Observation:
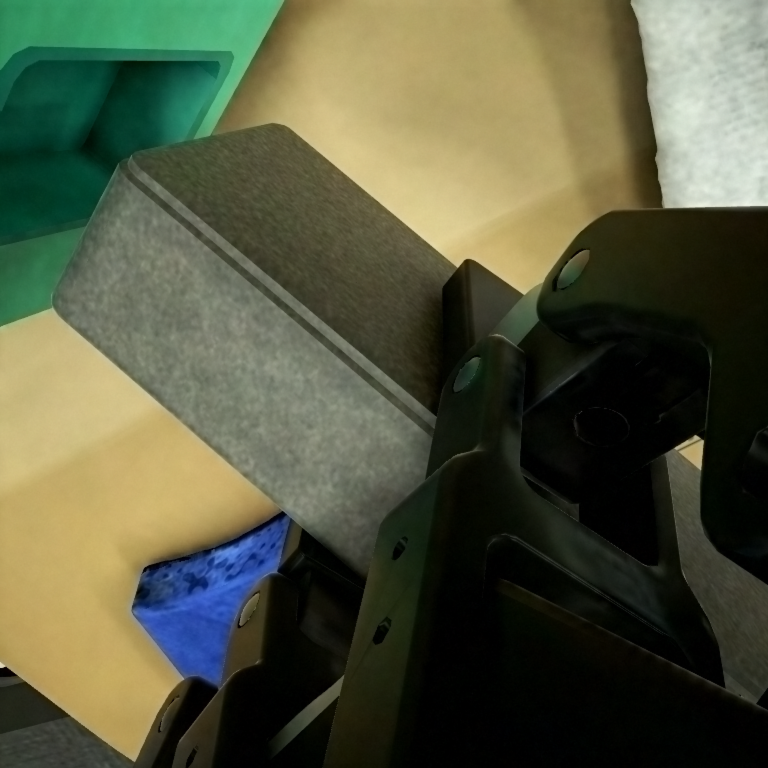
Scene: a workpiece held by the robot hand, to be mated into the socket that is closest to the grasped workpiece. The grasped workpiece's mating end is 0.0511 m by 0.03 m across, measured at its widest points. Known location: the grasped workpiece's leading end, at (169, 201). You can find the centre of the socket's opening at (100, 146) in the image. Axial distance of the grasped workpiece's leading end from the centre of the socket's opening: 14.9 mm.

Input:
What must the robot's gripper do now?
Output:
It's lined up and straight, so push it straight in.
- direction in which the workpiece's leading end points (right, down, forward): [-0.77, -0.64, 0.03]
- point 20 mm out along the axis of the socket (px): (191, 221)
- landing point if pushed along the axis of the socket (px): (101, 145)
